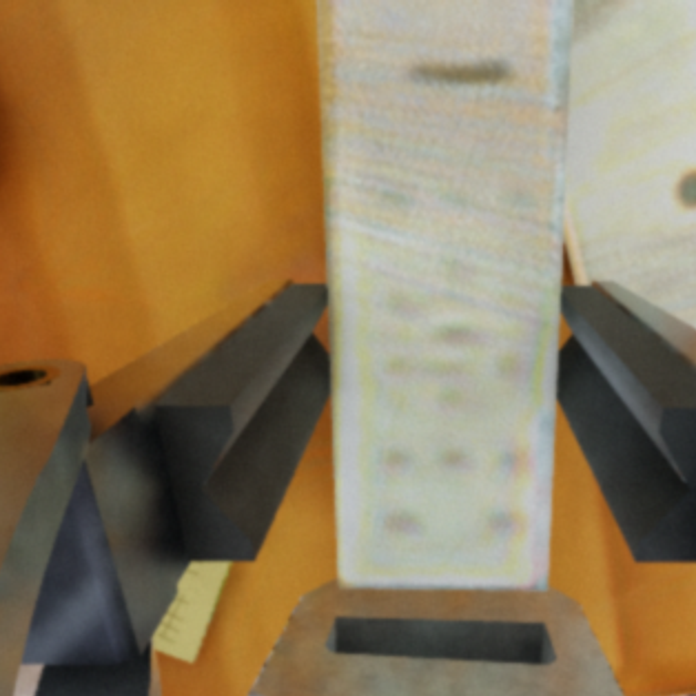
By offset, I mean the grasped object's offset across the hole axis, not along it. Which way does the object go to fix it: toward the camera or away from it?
Toward the camera, 8.0 mm.
